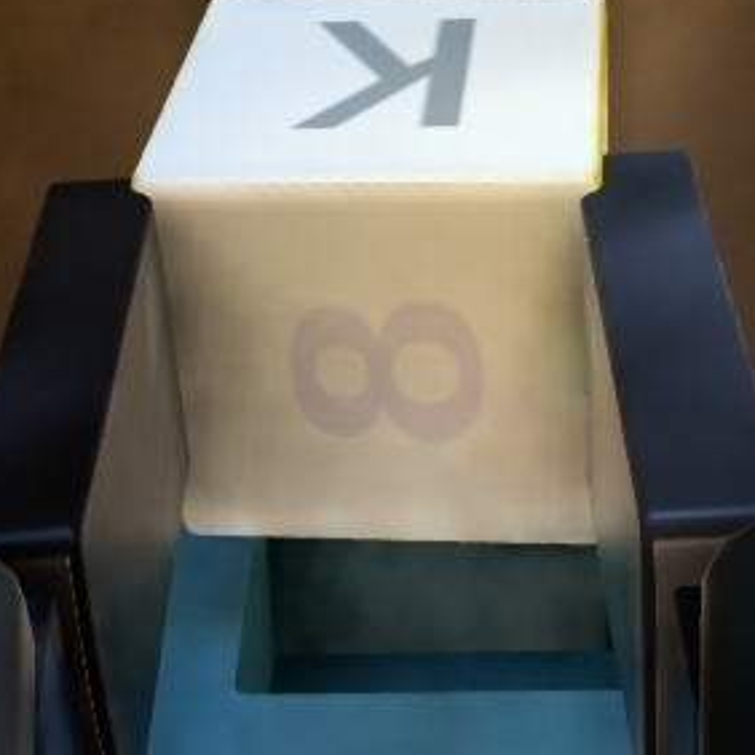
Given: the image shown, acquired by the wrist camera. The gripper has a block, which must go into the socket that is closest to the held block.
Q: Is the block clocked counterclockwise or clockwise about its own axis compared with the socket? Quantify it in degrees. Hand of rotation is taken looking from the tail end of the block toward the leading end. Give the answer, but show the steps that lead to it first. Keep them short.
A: Across its leading end, its midline runs from [218, 418] to [609, 423]
Matched to the socket, that would run from [216, 430] to [608, 411]
So it's rolled about 6° clockwise
Answer: Clockwise, 6 degrees
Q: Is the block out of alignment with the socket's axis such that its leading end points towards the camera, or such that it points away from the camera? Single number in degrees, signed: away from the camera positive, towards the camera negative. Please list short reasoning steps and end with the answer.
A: Leading end at [410, 421]
20 mm back along its center line: [392, 190]
If it were straight, that would be at [401, 173]
The difference has a component of 14.5 px towards the camera
At about 5.19 px/mm, that's 14.5 / 5.19 = 2.8 mm
Its tail end leans asin(2.8 / 20) = 8° that way, so its leading end points away from the camera
Answer: 8
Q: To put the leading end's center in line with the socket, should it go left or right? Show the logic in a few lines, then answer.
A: Leading end at [410, 421], socket at [443, 575]
Gap along the axis ≈ 13.7 mm
Pushed straight in, it lands at [416, 576]
Its miss has a component of 26.9 px left
Scale that way ≈ 12.89 px/mm
Offset = 26.9 / 12.89 = 2.1 mm
Answer: Right
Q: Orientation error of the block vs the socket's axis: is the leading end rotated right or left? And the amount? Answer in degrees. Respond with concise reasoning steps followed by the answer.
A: Leading end at [410, 421]
20 mm back along its center line: [392, 190]
If it were straight, that would be at [401, 173]
The difference has a component of 8.7 px left
At about 14.19 px/mm, that's 8.7 / 14.19 = 0.6 mm
Its tail end leans asin(0.6 / 20) = 2° that way, so its leading end points right
Answer: Right, 2 degrees
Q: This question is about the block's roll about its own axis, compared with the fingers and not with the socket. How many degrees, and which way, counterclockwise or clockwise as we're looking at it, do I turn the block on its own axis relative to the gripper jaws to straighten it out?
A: 6 degrees counterclockwise
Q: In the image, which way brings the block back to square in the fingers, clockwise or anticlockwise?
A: anticlockwise
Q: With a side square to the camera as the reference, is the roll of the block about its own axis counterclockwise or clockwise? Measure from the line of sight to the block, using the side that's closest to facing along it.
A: Clockwise
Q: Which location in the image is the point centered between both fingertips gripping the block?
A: [375, 291]
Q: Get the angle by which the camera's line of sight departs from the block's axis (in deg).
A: 53 degrees
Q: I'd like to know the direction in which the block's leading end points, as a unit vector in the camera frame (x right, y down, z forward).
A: [0.09, 0.86, 0.49]
